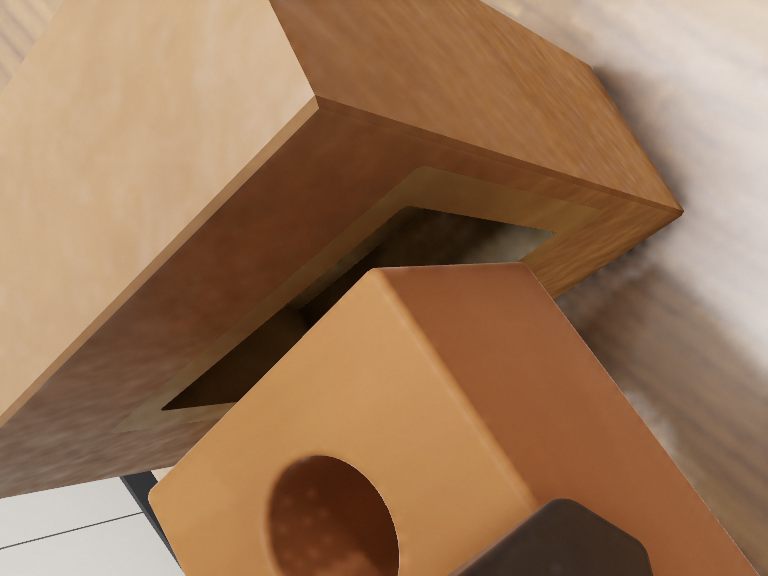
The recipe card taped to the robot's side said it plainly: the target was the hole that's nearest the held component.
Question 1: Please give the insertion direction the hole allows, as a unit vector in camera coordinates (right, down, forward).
[-0.40, -0.85, 0.34]
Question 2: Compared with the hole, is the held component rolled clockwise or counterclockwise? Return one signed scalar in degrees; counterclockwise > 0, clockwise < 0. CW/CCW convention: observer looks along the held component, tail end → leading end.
0
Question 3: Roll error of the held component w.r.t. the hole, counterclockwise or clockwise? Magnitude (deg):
0°
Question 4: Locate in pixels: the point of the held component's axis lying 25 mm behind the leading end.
(430, 521)
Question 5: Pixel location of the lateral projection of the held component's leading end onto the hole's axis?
(380, 360)
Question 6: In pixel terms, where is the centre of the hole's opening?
(362, 320)
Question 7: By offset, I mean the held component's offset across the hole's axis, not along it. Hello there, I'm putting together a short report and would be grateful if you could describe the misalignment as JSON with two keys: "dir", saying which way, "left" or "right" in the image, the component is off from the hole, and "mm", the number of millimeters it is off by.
{"dir": "left", "mm": 6}
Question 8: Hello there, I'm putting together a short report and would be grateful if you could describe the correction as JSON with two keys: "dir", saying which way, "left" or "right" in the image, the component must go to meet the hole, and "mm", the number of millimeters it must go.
{"dir": "right", "mm": 6}
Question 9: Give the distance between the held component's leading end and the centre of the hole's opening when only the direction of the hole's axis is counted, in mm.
7 mm
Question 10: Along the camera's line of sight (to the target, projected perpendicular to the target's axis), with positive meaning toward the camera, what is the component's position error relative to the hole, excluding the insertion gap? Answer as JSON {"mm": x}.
{"mm": 3}
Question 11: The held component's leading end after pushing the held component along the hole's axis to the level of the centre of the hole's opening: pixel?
(320, 330)
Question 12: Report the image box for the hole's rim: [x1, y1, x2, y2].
[158, 205, 558, 411]
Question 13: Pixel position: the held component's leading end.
(339, 372)
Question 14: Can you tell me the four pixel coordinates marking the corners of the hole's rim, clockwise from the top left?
(158, 411), (405, 205), (558, 232), (335, 390)
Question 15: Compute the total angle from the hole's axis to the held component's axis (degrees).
8°
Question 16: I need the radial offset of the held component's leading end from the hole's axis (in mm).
7 mm
